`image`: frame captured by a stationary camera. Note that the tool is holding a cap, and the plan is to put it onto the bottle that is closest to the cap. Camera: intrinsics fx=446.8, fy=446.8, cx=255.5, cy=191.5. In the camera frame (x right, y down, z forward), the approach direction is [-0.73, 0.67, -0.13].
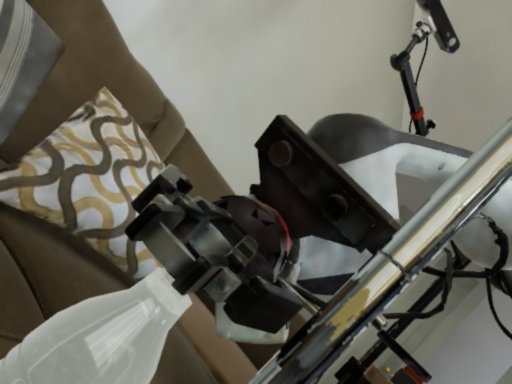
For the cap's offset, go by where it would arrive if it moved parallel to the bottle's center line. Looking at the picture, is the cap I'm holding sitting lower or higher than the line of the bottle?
higher
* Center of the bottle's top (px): (175, 285)

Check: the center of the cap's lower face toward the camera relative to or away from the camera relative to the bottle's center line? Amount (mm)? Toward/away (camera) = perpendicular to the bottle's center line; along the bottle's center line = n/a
Can't tell exactly from this view: somewhere between 1.0 mm toward and 13.0 mm away. A closer look or another angle would help.
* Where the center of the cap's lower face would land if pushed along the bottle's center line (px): (156, 262)
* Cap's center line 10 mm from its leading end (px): (175, 245)
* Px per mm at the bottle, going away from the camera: 0.3

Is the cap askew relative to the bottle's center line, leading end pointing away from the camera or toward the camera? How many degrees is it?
0°

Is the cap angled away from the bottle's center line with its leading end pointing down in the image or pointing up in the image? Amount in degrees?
0°

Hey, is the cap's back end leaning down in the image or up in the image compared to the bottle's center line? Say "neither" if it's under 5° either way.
neither
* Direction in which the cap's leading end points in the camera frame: [-0.73, 0.67, -0.14]
